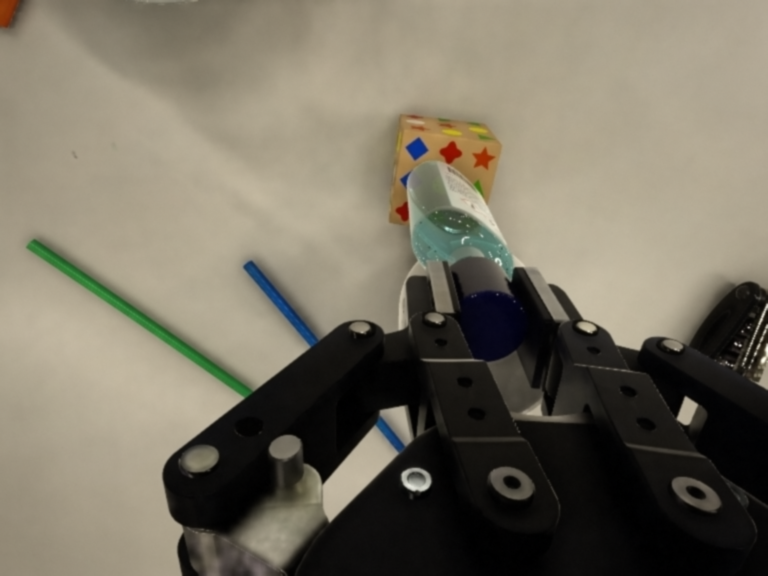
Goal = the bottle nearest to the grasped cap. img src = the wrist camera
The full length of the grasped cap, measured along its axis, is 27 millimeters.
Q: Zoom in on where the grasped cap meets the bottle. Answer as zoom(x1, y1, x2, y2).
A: zoom(350, 170, 550, 370)
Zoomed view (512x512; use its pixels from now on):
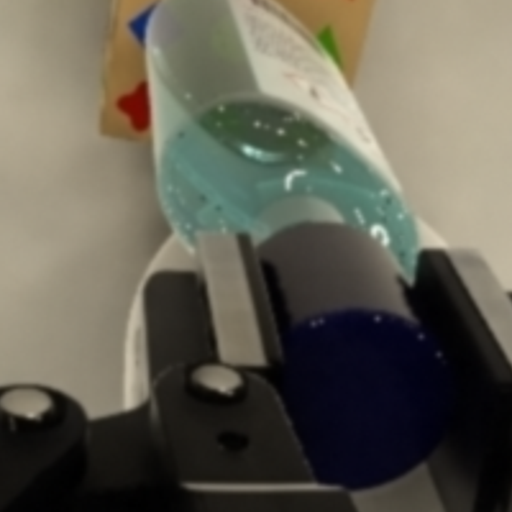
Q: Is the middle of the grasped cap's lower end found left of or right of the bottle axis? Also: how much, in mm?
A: 0.4 mm left
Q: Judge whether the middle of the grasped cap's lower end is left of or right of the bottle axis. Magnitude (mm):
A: 0.4 mm left
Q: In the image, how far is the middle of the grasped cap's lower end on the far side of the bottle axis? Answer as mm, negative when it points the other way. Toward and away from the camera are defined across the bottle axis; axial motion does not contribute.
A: -6.0
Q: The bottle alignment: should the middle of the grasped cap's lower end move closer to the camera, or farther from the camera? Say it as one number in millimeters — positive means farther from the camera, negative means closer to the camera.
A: 6.0
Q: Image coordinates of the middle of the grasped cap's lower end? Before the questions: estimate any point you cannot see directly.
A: (315, 303)
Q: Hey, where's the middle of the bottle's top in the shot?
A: (298, 241)
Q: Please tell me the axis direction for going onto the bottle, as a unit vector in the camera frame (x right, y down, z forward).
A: [0.01, -0.45, 0.89]
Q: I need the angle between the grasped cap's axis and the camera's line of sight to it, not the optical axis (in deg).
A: 28
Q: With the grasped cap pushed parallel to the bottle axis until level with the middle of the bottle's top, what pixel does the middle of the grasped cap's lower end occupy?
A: (285, 208)
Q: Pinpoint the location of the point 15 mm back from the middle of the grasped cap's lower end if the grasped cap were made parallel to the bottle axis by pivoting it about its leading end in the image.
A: (333, 359)
